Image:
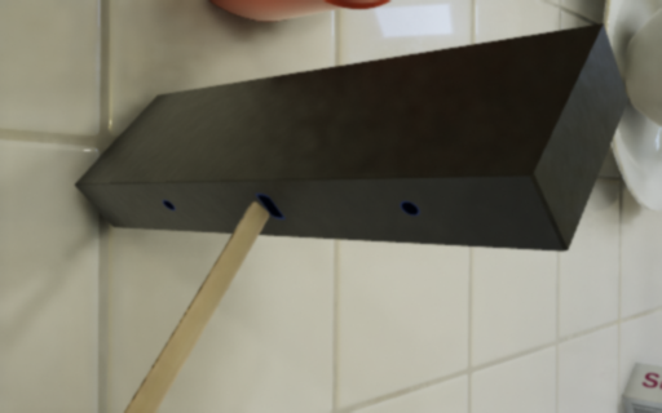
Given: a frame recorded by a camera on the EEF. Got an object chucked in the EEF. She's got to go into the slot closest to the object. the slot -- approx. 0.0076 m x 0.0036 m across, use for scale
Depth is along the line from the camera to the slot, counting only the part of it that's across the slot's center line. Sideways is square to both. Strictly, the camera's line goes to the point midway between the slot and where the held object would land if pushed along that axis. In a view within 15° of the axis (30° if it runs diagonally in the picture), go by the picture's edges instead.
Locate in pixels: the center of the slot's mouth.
(270, 206)
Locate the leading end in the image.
(261, 208)
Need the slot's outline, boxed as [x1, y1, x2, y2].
[258, 195, 282, 217]
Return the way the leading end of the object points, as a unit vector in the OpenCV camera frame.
[0.39, -0.71, 0.58]
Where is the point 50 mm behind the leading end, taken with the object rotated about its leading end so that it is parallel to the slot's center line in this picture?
(130, 388)
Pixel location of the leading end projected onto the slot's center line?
(264, 214)
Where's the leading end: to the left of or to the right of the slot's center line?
Left
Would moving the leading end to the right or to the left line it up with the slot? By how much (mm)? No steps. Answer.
Right, 2 mm
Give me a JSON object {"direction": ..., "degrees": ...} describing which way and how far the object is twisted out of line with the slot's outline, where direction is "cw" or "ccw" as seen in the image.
{"direction": "ccw", "degrees": 20}
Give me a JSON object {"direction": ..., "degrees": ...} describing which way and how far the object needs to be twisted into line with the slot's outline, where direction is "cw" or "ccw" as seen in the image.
{"direction": "cw", "degrees": 20}
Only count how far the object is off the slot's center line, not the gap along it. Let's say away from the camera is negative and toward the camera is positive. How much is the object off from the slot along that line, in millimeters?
+2 mm
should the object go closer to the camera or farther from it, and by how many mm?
farther from the camera, 2 mm
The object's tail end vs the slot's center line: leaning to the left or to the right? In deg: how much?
Right, 3 degrees
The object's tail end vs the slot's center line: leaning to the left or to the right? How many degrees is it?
Right, 3 degrees
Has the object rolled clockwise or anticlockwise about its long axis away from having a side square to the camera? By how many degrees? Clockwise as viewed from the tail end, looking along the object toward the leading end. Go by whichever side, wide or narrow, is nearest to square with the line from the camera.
Clockwise, 16 degrees
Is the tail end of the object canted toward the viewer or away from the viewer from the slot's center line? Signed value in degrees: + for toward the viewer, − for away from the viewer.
5
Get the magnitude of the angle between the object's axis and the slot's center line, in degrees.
6 degrees
